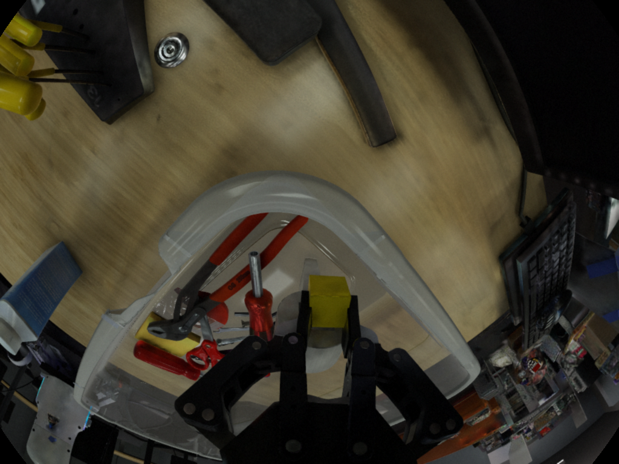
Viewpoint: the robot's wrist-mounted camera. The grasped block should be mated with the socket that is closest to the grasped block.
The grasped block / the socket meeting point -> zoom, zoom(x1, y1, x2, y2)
zoom(250, 250, 380, 380)
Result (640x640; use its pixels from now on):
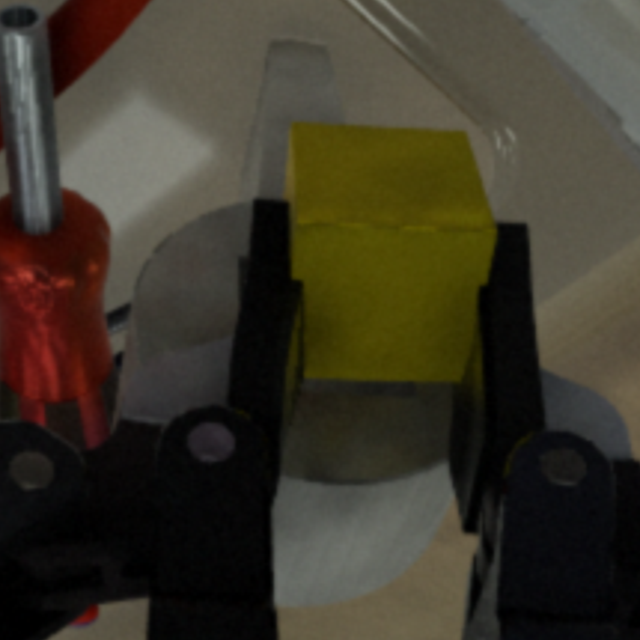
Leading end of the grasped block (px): (366, 323)
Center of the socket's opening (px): (324, 325)
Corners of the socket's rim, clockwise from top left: (238, 255), (397, 270), (416, 398), (240, 385)
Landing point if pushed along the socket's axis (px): (347, 378)
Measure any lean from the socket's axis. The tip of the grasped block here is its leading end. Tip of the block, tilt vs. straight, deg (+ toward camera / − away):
8°
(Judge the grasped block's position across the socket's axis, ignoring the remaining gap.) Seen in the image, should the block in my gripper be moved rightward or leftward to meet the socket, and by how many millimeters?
Leftward, 5.8 mm
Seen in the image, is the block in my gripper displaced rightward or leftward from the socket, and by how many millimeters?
Rightward, 5.8 mm
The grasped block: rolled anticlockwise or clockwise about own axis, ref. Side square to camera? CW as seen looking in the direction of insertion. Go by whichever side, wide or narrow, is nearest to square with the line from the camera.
Anticlockwise
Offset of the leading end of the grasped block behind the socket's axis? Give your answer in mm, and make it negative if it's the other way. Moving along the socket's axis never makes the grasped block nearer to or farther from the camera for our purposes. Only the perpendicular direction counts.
-9.0
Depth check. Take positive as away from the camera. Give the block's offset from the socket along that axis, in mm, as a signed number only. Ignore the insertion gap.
-9.0
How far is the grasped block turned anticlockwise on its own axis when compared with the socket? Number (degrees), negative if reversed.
-2
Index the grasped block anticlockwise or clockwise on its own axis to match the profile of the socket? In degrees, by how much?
Anticlockwise, 2 degrees
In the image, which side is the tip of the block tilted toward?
Right
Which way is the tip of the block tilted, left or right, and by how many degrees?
Right, 8 degrees
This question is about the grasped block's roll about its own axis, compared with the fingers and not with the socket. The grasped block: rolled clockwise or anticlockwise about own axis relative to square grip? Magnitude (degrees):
Anticlockwise, 5 degrees
